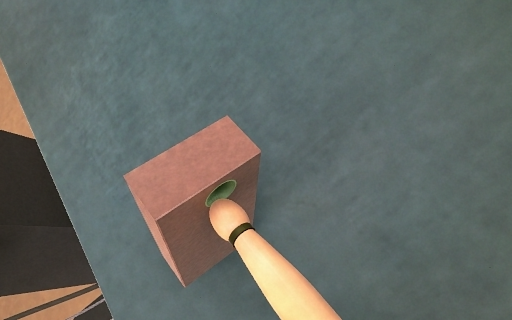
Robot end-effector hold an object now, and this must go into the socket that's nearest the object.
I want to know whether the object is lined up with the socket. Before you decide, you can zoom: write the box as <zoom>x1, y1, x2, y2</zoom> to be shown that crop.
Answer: <zoom>150, 160, 300, 310</zoom>
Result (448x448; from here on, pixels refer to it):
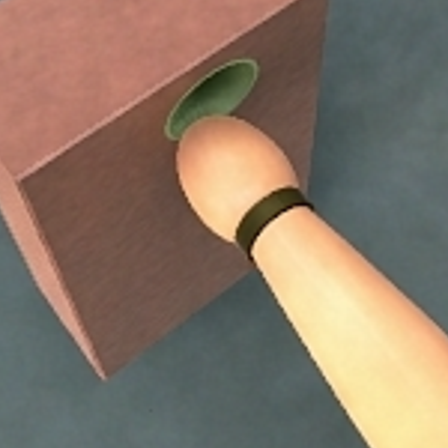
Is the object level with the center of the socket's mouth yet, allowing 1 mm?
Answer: Yes
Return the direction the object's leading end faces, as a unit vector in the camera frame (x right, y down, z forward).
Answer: [-0.60, -0.59, 0.54]
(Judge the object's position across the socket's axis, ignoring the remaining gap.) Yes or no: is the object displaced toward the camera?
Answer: No
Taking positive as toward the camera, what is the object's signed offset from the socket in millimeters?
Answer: -2.3 mm
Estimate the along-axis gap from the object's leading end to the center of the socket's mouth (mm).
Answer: 0.7
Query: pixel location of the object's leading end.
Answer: (195, 128)
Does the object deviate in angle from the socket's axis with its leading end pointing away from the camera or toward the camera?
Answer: Away
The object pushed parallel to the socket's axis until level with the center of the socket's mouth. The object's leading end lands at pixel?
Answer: (192, 125)
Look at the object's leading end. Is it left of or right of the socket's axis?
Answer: Left
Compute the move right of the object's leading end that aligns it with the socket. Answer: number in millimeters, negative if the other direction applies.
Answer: 4.3
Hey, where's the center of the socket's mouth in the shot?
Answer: (212, 100)
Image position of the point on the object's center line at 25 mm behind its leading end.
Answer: (300, 256)
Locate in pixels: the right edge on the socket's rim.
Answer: (253, 66)
